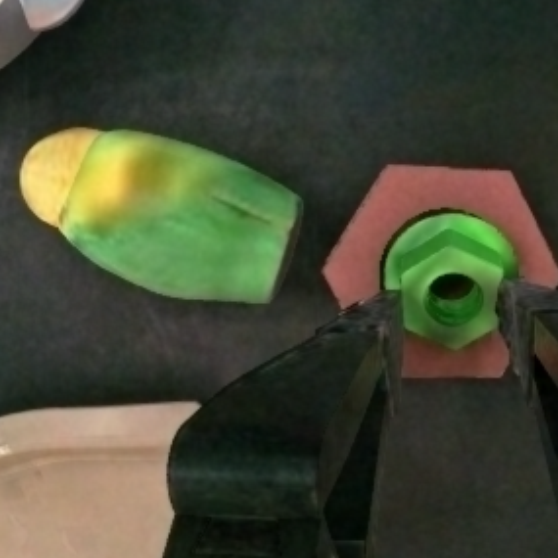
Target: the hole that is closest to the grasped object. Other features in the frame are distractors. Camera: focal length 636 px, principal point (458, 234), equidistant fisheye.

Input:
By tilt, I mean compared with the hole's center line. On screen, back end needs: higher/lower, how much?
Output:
Higher, 16°
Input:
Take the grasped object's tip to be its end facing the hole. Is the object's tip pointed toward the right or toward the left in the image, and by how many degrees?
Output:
Toward the right, 7°
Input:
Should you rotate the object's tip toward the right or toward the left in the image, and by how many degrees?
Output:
Toward the left, 7°
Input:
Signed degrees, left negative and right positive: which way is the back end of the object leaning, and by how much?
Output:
-7°
